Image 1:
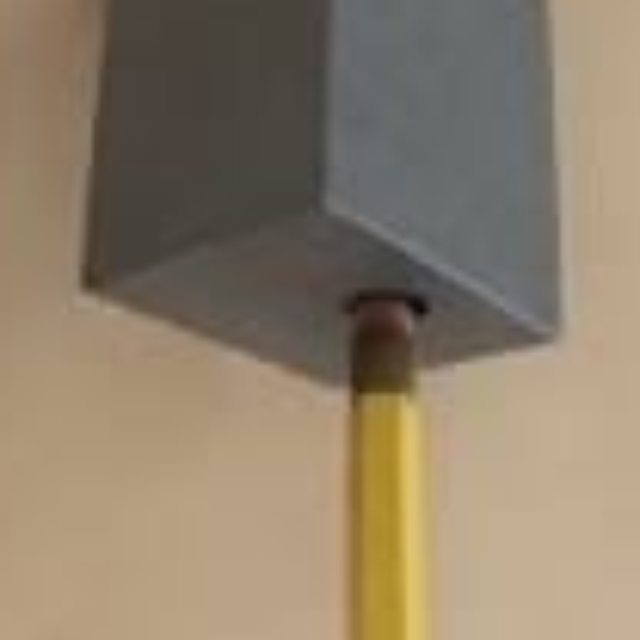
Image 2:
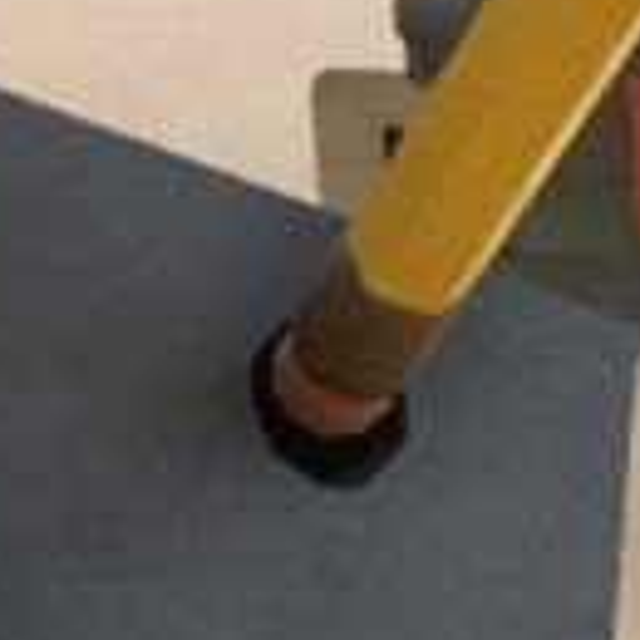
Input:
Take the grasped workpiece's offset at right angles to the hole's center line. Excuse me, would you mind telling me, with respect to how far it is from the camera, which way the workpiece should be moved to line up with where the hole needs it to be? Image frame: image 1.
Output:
Farther from the camera

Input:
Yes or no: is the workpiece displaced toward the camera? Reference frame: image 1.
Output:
Yes

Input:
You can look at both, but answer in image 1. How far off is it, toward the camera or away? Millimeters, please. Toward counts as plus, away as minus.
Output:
+0.9 mm

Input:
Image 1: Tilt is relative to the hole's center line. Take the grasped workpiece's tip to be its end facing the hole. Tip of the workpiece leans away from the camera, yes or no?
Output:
Yes

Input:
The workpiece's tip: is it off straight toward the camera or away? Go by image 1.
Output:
Away, by 17.8°.
